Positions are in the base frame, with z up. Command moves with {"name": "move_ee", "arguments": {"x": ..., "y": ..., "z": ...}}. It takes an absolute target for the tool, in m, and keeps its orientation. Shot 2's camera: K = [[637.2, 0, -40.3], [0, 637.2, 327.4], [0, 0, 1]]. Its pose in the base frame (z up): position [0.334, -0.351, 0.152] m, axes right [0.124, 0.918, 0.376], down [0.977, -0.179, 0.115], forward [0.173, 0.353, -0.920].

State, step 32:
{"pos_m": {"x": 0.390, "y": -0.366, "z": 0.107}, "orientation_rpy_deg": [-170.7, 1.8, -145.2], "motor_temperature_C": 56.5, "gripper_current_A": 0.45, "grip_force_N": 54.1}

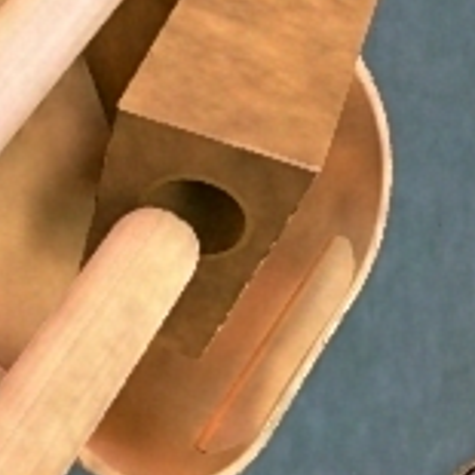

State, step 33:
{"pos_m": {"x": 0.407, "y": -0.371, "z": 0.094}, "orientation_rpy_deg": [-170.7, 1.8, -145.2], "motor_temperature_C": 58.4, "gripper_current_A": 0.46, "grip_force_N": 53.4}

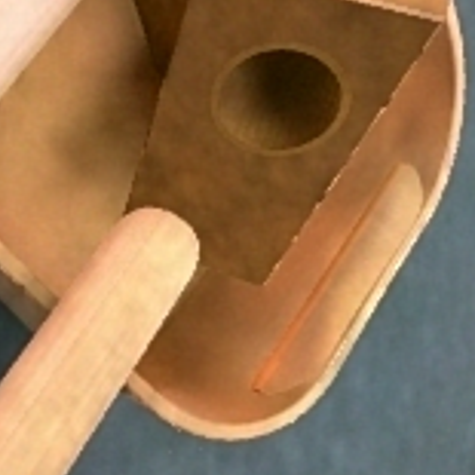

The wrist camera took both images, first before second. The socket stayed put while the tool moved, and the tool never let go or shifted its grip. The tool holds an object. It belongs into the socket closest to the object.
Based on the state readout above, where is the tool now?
{"x": 0.407, "y": -0.371, "z": 0.094}
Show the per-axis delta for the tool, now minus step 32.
{"x": 0.017, "y": -0.005, "z": -0.013}
